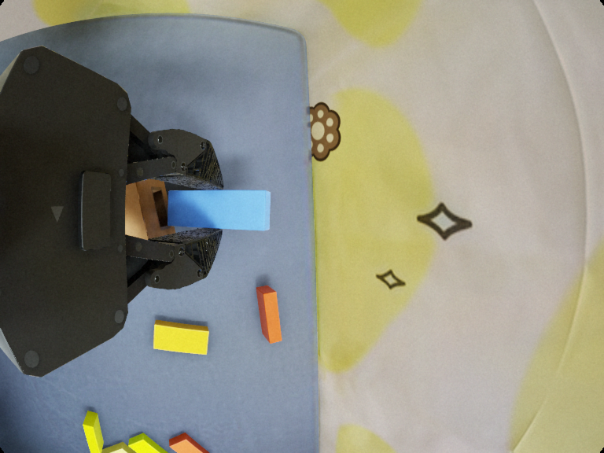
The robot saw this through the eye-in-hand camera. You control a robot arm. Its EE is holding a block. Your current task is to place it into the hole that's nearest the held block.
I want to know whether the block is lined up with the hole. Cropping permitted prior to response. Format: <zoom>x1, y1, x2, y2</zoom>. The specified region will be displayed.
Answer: <zoom>100, 100, 300, 300</zoom>
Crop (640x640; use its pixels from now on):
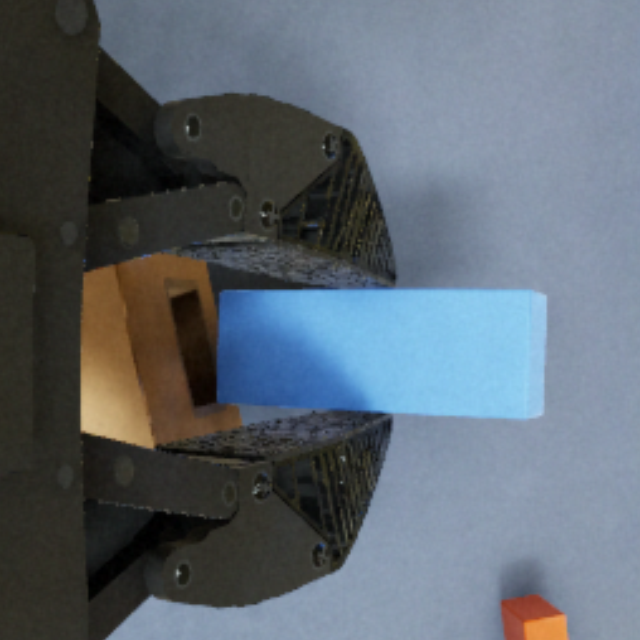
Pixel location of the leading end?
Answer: (232, 347)
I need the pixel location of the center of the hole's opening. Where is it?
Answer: (195, 346)
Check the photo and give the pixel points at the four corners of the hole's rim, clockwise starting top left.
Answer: (167, 288), (197, 289), (222, 400), (194, 408)
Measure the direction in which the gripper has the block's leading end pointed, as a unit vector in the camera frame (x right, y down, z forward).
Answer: [-0.99, -0.04, 0.13]
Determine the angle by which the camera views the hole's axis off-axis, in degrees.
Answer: 62°
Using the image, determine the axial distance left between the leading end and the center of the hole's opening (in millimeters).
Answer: 6 mm
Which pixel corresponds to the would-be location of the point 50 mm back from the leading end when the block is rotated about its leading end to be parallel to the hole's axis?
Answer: (408, 298)
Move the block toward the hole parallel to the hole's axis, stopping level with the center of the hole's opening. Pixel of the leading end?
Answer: (212, 353)
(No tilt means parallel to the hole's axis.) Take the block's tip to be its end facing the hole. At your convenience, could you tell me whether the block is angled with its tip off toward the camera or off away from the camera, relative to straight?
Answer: Away
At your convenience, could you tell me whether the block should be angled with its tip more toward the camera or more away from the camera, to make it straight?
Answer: Toward
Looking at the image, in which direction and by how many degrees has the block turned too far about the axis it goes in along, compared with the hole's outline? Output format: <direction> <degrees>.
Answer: clockwise 5
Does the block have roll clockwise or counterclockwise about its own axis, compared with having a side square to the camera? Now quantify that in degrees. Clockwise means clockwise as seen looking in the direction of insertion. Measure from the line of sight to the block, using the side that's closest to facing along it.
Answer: 0°
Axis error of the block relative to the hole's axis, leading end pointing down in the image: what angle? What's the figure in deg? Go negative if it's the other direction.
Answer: -13
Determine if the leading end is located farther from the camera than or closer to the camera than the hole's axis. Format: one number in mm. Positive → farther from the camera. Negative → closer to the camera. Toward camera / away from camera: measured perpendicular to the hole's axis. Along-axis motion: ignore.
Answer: +9
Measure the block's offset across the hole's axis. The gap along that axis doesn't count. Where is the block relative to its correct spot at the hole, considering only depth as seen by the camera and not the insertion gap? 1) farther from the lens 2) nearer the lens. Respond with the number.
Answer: 1
